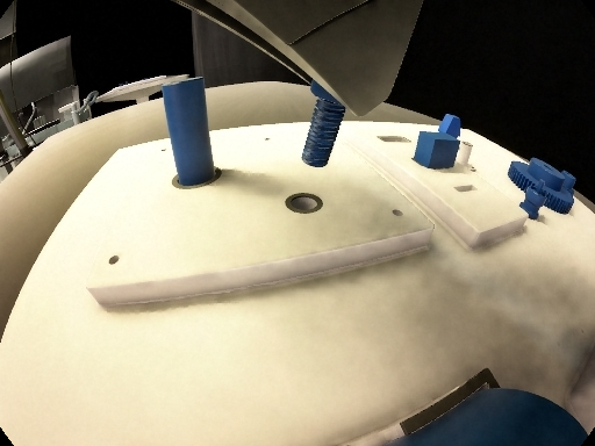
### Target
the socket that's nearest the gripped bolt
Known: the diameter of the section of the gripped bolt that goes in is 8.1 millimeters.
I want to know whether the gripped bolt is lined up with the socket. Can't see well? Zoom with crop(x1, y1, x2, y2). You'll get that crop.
crop(190, 50, 400, 260)
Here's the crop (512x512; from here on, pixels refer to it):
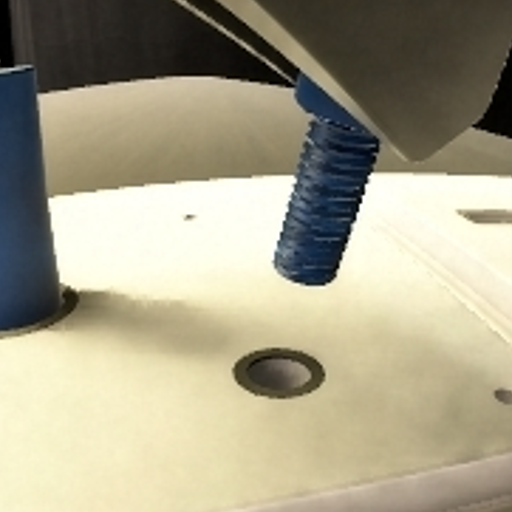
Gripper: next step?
Swing the gripped bolt's top 12° left and 8° to the far side, pivoting on its leading end. Shift the gripped bolt 3 mm left and 1 mm to the far side. Then slide it straight in.
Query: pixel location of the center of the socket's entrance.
(278, 371)
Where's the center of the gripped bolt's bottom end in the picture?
(304, 268)
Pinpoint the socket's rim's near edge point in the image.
(277, 389)
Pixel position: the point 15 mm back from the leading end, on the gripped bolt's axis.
(338, 157)
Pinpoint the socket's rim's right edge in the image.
(311, 373)
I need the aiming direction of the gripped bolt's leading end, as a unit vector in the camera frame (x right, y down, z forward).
[-0.21, 0.67, 0.71]
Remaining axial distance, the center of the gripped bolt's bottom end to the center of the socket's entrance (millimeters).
16 mm
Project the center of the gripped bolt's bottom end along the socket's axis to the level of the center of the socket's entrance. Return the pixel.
(298, 376)
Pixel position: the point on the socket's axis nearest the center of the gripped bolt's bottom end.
(283, 264)
